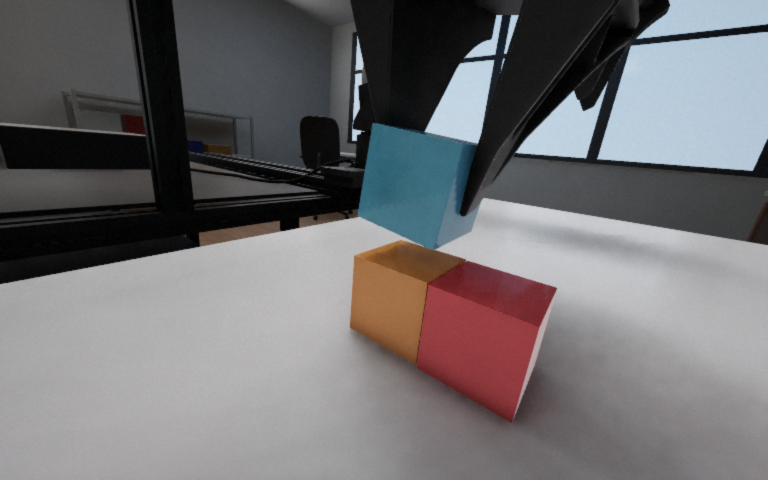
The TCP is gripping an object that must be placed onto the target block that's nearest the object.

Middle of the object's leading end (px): x=416, y=224
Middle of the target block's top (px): x=411, y=257
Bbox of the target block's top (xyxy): [353, 239, 467, 283]
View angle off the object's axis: 72°
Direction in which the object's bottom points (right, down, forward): [-0.19, 0.90, 0.39]
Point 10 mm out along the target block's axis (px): x=414, y=237
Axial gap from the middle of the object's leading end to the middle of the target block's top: 17 mm
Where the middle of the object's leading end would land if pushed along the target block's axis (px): x=412, y=257
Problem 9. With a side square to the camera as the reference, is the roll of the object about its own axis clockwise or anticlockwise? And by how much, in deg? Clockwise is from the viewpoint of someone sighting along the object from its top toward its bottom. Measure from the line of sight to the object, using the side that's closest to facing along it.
Clockwise, 27°
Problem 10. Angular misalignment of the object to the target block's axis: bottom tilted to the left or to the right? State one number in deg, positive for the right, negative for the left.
-7
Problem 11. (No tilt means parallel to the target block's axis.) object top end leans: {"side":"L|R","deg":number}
{"side":"R","deg":7}
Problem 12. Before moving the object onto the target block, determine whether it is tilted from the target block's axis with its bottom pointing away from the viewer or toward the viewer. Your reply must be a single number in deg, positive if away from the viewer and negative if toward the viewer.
5
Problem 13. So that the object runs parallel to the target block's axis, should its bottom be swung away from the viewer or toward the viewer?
Toward
